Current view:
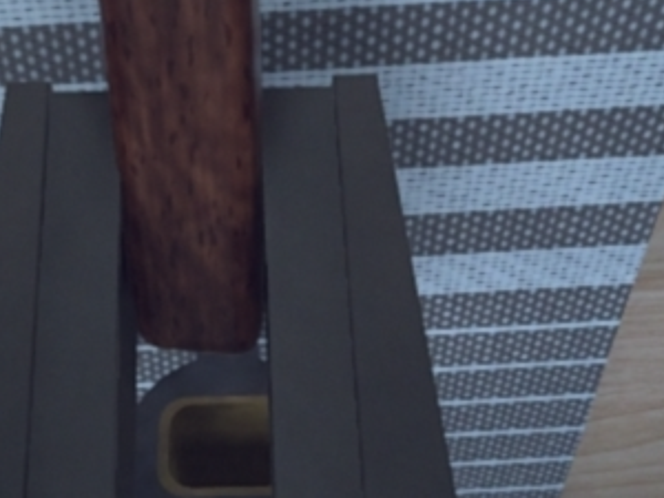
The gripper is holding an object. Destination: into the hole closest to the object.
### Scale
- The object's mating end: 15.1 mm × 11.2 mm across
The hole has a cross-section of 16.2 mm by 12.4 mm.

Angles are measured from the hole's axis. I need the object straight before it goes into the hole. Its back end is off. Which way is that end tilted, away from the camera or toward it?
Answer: Away from the camera.
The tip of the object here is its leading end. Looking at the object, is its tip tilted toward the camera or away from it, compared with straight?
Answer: toward
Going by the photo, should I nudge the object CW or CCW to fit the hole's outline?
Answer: Nudge it 8° CCW.
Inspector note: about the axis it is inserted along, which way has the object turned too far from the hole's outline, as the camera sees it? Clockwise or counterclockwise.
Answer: clockwise
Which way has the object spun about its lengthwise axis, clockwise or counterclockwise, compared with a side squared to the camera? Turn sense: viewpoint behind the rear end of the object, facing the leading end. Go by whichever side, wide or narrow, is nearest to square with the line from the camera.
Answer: Clockwise
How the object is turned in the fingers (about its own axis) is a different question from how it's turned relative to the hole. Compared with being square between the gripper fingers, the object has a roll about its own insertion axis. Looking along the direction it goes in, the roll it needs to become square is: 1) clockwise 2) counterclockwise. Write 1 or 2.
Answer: 2
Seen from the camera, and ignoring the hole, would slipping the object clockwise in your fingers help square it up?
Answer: No
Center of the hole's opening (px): [228, 444]
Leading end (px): [202, 329]
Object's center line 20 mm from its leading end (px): [194, 207]
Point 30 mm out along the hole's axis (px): [219, 310]
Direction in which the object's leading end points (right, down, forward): [0.04, 0.81, 0.59]
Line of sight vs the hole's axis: 30 degrees
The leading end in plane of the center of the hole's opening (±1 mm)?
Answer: No
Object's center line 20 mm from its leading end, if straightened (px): [193, 218]
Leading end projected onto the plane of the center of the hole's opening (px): [212, 443]
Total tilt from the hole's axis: 5 degrees
